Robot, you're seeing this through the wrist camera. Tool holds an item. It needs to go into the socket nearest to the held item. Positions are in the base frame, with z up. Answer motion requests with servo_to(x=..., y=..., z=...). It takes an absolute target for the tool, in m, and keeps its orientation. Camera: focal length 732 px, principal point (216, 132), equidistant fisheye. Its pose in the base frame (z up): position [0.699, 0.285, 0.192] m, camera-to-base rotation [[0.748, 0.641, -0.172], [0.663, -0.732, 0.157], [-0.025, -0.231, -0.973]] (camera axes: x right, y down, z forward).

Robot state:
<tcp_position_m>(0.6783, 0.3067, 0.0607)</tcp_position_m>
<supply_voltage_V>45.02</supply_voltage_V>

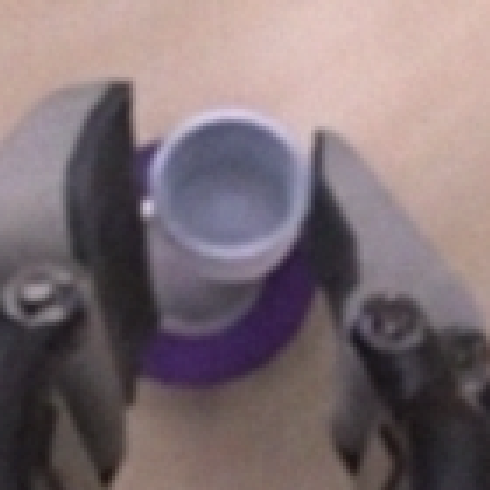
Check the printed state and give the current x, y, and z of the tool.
(0.6783, 0.3067, 0.0607)
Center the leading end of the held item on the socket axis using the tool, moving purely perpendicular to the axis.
servo_to(x=0.6757, y=0.2959, z=0.0607)
